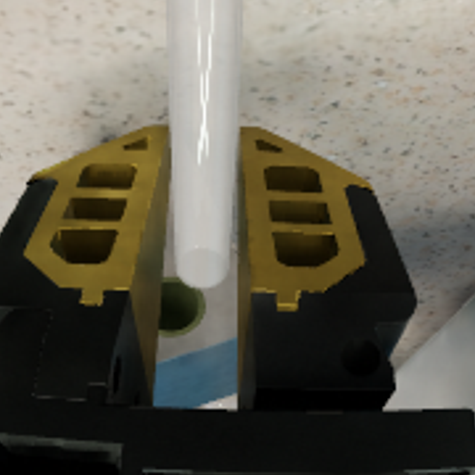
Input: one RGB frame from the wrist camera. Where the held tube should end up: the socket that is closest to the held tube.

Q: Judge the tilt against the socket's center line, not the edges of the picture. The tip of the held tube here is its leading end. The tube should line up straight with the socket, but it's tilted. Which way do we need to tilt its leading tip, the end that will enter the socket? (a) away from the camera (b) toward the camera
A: a
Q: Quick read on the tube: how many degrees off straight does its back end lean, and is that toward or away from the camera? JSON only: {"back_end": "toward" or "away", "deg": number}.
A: {"back_end": "away", "deg": 3}
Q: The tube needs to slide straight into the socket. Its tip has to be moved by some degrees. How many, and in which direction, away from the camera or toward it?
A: 3 degrees, away from the camera.
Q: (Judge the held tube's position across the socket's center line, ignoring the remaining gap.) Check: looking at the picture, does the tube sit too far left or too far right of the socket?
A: Too far right
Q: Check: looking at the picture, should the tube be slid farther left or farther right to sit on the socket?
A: Farther left
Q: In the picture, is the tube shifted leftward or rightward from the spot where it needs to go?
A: It's shifted rightward.
